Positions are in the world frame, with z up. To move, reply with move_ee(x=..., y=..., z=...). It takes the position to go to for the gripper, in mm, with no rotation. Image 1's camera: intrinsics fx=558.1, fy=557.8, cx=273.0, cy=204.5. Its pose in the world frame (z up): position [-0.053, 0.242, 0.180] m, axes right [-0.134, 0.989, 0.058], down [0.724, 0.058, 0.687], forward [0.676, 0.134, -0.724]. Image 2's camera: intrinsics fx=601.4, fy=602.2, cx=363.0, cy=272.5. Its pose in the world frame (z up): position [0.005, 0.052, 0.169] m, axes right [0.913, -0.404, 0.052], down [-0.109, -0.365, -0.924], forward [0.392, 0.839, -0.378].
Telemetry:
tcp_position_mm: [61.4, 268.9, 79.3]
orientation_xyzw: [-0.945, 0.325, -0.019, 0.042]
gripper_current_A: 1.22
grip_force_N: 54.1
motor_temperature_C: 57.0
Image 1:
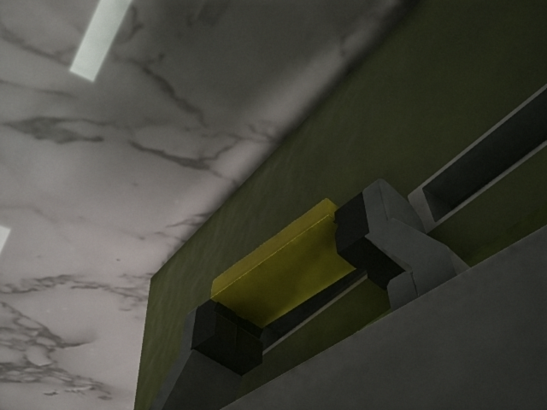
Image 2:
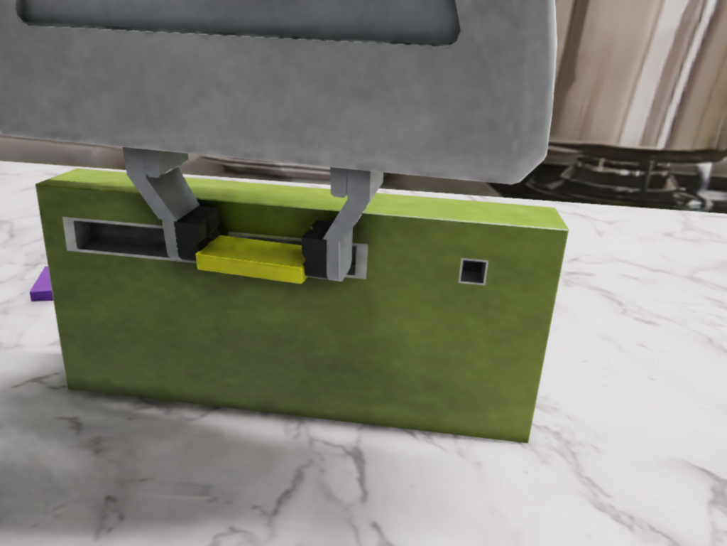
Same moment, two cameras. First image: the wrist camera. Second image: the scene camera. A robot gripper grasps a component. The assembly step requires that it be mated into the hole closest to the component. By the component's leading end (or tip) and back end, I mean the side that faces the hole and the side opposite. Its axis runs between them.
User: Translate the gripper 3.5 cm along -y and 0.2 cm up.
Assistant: move_ee(x=61.4, y=233.9, z=81.3)

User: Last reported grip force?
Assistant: 54.1 N

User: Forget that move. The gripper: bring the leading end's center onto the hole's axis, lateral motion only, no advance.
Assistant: move_ee(x=70.5, y=263.5, z=75.2)
